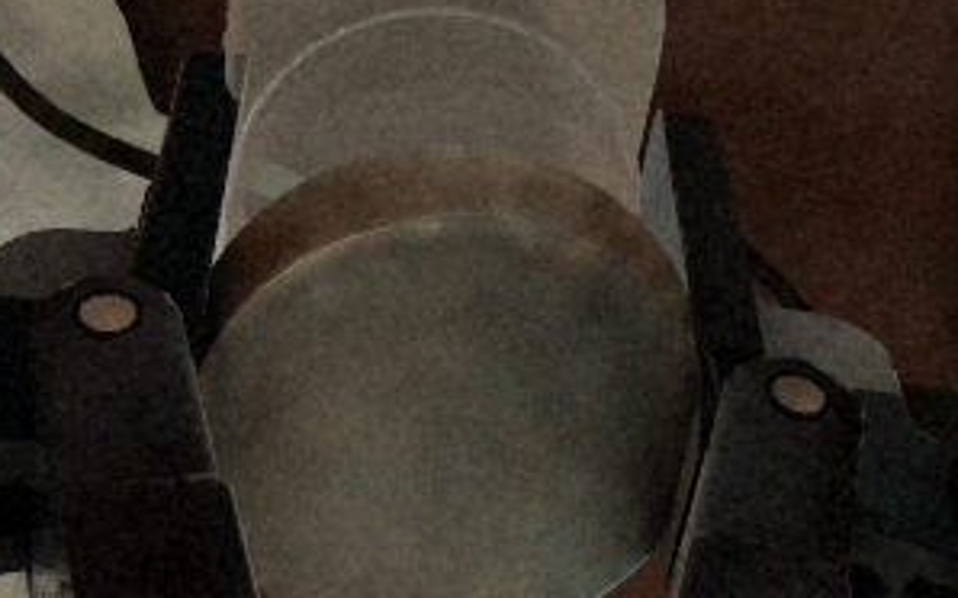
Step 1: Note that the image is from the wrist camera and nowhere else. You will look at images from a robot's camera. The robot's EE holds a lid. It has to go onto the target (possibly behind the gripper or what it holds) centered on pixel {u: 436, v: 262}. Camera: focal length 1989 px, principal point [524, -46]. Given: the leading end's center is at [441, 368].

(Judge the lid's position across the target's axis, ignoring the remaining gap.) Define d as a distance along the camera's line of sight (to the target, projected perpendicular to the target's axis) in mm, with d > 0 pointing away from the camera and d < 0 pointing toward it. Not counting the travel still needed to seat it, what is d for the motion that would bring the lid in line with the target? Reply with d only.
-7.7
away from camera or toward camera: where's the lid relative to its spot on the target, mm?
away from camera, 7.7 mm
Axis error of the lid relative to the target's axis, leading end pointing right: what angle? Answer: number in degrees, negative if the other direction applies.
-0.4
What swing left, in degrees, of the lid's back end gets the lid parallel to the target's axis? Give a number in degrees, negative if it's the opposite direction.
+0.4
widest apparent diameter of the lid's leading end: 513 px
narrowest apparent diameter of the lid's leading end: 427 px
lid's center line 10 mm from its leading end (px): [443, 439]
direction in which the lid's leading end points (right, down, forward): [-0.06, -0.40, 0.91]
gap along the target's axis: 5.0 mm
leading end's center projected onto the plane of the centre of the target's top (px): [440, 335]
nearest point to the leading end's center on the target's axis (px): [437, 293]
